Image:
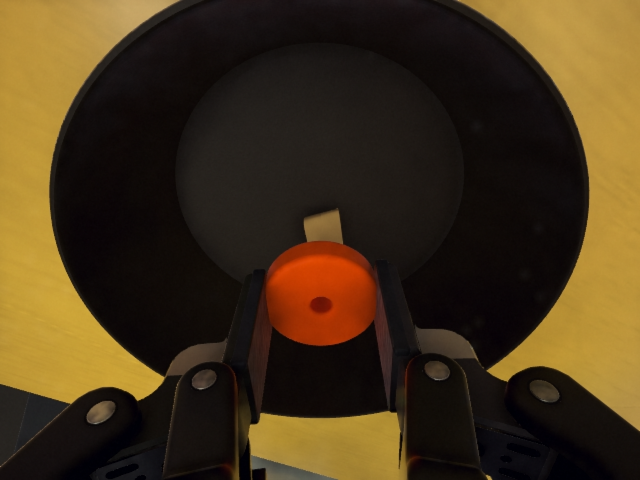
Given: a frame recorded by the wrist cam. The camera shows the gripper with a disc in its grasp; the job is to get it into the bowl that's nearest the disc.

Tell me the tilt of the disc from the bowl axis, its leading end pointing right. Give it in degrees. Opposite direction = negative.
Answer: -1
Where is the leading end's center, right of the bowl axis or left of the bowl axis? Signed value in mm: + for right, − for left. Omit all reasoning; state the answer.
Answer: 0.6
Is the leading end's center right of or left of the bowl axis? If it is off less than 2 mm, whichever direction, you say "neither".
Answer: neither
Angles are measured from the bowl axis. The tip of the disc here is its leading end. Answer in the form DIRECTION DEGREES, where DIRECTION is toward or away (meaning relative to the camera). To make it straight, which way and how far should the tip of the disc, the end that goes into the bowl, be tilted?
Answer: toward 3
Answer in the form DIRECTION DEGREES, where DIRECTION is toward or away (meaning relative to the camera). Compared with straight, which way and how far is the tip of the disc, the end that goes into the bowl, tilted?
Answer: away 3
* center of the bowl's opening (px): (319, 278)
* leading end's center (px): (320, 285)
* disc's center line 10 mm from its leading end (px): (321, 305)
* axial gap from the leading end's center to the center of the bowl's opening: 3.0 mm
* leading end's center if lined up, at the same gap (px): (319, 284)
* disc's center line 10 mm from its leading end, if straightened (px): (320, 307)
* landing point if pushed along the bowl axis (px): (320, 279)
